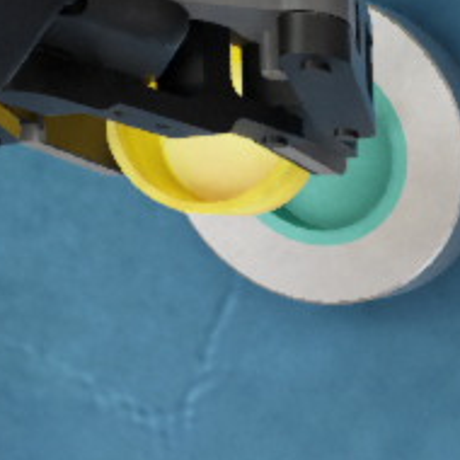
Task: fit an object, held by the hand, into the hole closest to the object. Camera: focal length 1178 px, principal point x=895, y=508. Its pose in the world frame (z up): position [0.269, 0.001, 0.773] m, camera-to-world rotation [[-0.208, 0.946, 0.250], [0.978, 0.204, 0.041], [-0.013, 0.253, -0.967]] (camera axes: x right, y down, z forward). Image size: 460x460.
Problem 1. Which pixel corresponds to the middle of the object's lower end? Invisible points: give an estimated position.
x=238, y=138
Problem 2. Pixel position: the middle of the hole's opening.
x=313, y=149
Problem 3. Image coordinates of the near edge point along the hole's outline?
x=392, y=156
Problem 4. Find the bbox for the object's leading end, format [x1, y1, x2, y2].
[156, 57, 320, 217]
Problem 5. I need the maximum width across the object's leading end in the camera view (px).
166
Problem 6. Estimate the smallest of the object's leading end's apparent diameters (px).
157
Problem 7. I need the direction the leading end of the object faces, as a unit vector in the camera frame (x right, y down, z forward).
[-0.07, -0.04, 1.00]
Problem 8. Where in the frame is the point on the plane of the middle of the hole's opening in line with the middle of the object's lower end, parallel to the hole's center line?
x=300, y=143
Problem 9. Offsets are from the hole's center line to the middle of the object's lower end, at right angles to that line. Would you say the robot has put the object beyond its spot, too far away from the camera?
Yes
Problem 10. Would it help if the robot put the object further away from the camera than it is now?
No
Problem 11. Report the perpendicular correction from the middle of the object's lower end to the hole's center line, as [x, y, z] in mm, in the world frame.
[0.9, 4.0, 0.0]
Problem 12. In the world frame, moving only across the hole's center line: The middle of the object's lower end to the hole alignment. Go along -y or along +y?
+y
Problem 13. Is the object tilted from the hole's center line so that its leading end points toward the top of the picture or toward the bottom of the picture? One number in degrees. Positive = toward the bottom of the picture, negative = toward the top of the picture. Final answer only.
12
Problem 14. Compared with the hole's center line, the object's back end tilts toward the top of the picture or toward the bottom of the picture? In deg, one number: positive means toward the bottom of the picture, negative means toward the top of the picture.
-12
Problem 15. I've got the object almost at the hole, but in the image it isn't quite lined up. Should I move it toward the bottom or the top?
bottom
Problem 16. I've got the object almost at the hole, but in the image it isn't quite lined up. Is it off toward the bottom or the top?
top
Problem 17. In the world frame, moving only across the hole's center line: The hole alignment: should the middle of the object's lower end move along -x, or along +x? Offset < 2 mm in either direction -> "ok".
ok
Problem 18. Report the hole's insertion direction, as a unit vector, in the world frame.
[0.00, 0.00, -1.00]
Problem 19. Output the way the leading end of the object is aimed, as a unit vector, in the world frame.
[0.22, -0.03, -0.97]
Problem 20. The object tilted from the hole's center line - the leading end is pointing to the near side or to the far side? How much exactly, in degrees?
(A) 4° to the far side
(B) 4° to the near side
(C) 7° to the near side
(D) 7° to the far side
A
